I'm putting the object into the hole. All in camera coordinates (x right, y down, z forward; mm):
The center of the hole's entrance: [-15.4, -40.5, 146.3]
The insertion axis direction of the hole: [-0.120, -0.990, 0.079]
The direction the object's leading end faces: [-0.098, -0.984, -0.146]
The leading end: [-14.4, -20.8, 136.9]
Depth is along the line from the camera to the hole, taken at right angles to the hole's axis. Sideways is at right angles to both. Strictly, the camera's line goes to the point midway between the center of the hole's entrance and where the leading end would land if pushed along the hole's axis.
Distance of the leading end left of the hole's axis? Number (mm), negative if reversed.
2

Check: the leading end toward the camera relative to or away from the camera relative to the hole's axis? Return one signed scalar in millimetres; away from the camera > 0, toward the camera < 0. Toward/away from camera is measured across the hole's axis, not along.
-8

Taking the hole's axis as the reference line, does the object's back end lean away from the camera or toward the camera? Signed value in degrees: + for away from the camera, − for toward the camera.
13
